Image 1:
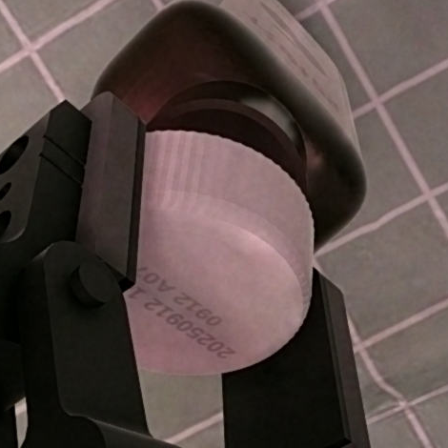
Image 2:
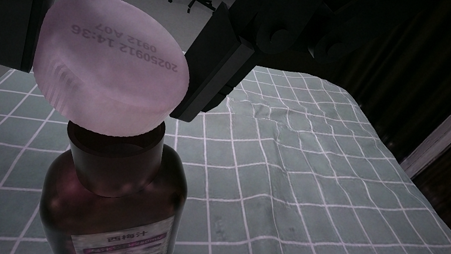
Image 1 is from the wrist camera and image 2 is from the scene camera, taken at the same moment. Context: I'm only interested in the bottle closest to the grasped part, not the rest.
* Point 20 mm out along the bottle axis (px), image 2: (118,79)
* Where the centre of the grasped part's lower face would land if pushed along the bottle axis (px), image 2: (114,128)
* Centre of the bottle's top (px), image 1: (213,192)
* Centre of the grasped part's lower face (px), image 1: (185,227)
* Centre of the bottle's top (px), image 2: (119,124)
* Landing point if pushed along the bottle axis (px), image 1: (199,192)
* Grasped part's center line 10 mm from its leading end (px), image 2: (123,60)
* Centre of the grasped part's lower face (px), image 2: (112,79)
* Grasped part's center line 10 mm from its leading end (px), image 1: (178,273)
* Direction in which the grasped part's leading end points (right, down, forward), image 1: [0.09, -0.73, 0.68]

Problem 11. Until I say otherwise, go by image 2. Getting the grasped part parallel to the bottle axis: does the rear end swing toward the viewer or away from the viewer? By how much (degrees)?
20 deg away

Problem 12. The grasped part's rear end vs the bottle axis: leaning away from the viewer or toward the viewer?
Toward

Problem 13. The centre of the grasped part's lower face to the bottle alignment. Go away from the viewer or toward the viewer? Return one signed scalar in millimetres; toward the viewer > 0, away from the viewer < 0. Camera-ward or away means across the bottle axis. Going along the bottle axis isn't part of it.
-2

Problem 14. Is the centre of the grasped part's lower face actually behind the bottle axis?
No
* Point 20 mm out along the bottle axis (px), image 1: (201,226)

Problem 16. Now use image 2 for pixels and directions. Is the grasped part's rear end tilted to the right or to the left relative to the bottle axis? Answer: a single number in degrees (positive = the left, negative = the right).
-19

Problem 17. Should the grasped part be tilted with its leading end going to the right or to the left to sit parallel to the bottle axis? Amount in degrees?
19 deg right

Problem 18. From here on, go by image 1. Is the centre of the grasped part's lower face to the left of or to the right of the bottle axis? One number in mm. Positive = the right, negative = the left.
-2
